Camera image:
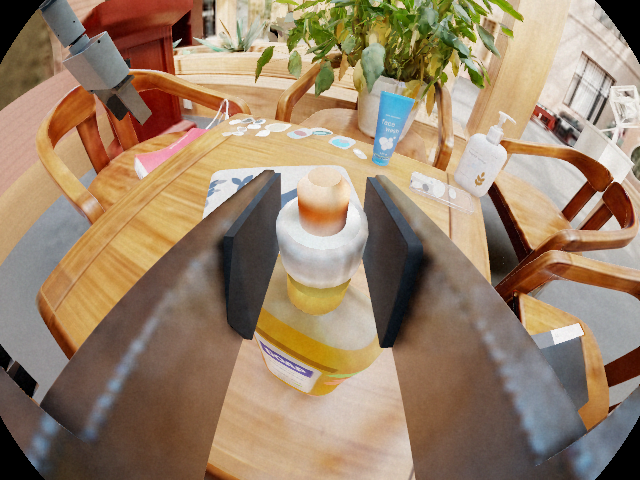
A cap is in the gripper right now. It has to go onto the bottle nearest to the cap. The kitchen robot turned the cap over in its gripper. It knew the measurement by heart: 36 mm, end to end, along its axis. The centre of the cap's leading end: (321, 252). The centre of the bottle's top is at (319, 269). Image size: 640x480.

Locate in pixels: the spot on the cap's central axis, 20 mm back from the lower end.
(322, 216)

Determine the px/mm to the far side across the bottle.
2.2

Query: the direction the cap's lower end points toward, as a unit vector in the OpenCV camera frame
[-0.02, 0.62, 0.79]

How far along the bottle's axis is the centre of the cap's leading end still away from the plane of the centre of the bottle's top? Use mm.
3.8 mm

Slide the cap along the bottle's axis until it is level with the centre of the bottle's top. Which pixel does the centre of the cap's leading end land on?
(320, 258)

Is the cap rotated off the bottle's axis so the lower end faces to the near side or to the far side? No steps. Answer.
Far side

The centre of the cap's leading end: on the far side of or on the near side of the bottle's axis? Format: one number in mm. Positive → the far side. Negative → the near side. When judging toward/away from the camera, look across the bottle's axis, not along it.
5.2

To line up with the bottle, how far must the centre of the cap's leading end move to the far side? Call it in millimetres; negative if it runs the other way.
-5.2

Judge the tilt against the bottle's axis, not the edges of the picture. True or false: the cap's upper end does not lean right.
true

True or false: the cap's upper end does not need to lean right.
false
